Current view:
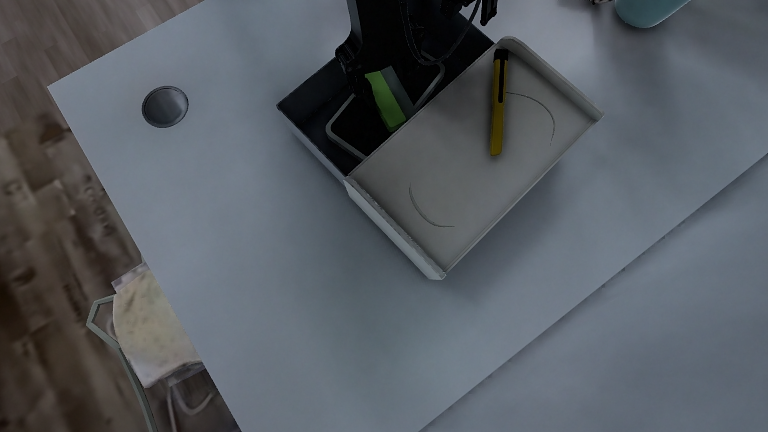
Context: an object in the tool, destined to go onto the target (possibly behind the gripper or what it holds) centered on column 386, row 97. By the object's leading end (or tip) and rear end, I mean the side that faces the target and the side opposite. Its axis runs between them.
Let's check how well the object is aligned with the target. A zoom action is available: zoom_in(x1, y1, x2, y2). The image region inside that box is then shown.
zoom_in(270, 0, 510, 240)
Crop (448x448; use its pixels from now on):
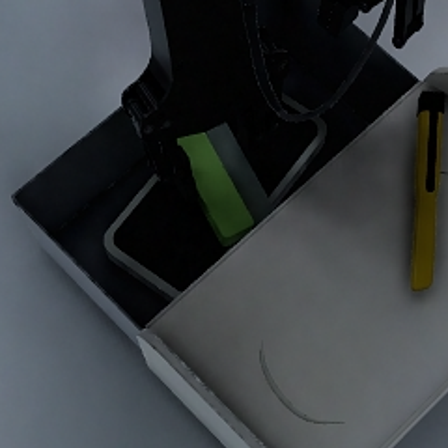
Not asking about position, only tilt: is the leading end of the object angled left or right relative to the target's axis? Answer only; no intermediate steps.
Left
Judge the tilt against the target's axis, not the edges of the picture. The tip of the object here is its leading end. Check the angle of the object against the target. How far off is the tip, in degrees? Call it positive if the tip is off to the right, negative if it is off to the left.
-2°
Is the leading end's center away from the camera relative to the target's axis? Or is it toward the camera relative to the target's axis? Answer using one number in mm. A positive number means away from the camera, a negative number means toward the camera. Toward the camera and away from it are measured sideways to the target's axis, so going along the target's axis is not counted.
-0.9
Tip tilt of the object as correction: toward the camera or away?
As correction, the tip should be tilted 5° toward the camera.
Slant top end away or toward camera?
away
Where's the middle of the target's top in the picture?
(217, 182)
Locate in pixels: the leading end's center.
(218, 177)
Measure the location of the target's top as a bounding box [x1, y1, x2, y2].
[94, 65, 334, 310]
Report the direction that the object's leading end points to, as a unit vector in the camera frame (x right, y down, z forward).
[-0.05, 0.10, 0.99]
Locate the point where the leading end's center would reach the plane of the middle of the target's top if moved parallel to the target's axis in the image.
(217, 184)
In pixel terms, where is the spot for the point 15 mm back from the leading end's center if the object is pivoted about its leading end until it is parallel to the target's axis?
(218, 164)
